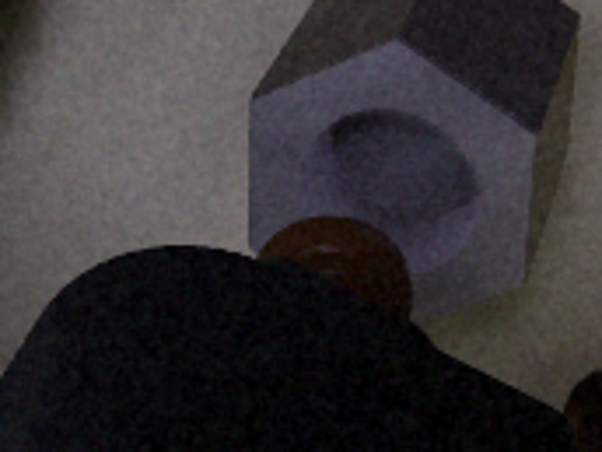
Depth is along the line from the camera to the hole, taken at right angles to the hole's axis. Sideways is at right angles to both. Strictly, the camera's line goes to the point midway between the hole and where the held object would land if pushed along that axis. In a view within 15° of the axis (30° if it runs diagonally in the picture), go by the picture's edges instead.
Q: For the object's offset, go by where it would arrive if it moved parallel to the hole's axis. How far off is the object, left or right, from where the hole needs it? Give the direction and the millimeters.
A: 1.2 mm left
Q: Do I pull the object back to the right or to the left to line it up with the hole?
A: right
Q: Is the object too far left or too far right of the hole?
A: left
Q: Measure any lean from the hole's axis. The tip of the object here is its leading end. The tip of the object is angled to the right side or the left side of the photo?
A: It is angled to the left side.
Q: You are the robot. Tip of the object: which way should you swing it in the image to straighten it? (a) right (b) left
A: a
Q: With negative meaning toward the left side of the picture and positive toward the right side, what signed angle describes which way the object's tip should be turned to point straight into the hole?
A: +15.0°
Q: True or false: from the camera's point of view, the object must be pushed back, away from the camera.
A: False
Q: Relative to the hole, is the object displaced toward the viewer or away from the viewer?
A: Away from the viewer
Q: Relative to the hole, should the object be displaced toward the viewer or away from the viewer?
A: Toward the viewer
